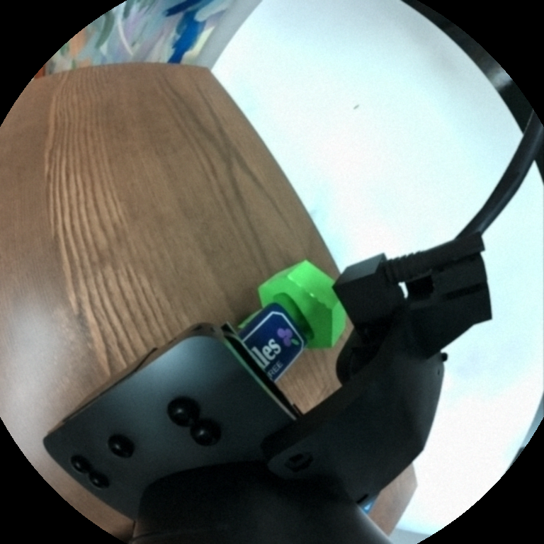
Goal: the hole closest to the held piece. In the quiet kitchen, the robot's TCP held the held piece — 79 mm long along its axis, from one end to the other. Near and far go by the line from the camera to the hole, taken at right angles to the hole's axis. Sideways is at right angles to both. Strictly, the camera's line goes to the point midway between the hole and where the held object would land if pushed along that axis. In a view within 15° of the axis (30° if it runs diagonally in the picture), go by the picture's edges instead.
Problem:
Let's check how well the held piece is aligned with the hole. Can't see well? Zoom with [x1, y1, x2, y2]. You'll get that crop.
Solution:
[240, 250, 340, 350]
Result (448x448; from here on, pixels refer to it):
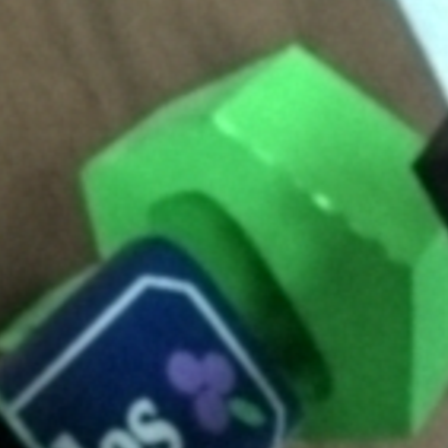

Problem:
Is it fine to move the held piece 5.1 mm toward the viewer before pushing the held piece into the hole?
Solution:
No. Swing the held piece's rear end 8 degrees toward the viewer, pivoting on its leading end. Then make that move, and guide it straight in.

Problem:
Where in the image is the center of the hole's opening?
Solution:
(239,304)

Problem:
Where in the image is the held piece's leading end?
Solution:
(216,332)

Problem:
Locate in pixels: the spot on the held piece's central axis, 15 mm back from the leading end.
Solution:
(156,397)

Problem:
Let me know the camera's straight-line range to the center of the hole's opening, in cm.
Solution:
15.1 cm

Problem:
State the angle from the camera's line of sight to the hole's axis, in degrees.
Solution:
54

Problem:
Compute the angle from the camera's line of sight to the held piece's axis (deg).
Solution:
64

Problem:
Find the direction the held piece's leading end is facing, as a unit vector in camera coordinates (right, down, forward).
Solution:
[0.64, -0.55, 0.54]

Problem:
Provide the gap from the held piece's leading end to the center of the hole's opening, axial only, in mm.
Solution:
3.4

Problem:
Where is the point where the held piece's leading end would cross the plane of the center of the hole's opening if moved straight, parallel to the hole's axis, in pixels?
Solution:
(228,319)
